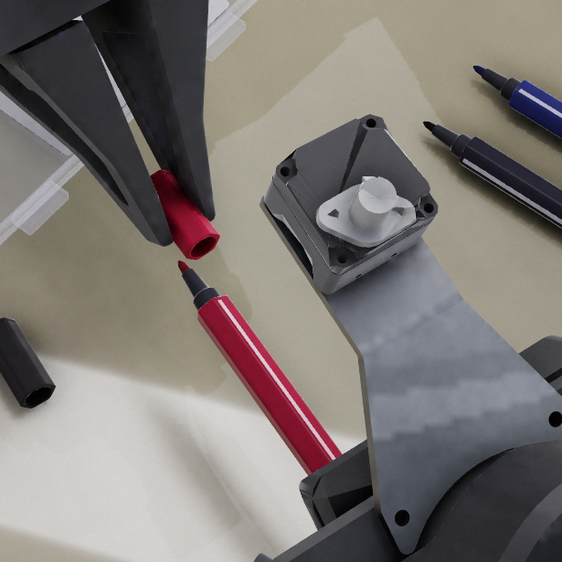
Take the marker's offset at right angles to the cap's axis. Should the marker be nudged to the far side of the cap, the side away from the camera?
Yes
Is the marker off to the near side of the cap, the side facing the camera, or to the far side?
near
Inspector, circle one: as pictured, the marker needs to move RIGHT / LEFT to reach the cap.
Right
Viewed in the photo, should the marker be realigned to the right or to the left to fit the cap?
Right
